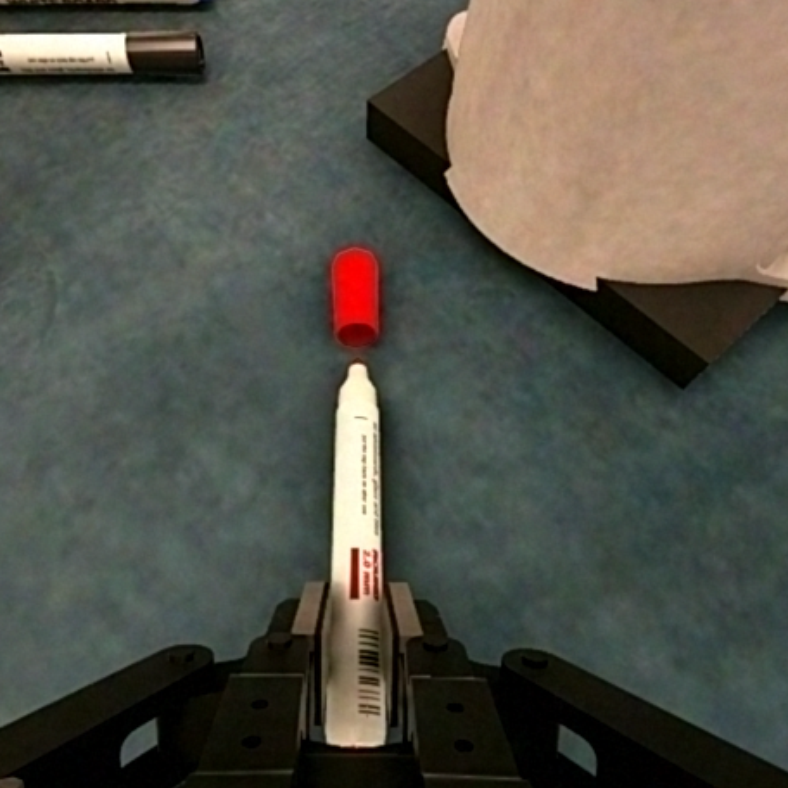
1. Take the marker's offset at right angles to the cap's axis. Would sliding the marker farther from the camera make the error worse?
Yes
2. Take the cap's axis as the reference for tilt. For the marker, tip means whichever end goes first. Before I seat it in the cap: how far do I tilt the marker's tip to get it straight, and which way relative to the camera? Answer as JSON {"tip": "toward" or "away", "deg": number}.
{"tip": "toward", "deg": 11}
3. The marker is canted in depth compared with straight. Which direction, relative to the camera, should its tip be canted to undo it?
Toward the camera
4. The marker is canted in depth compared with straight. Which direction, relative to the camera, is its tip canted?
Away from the camera
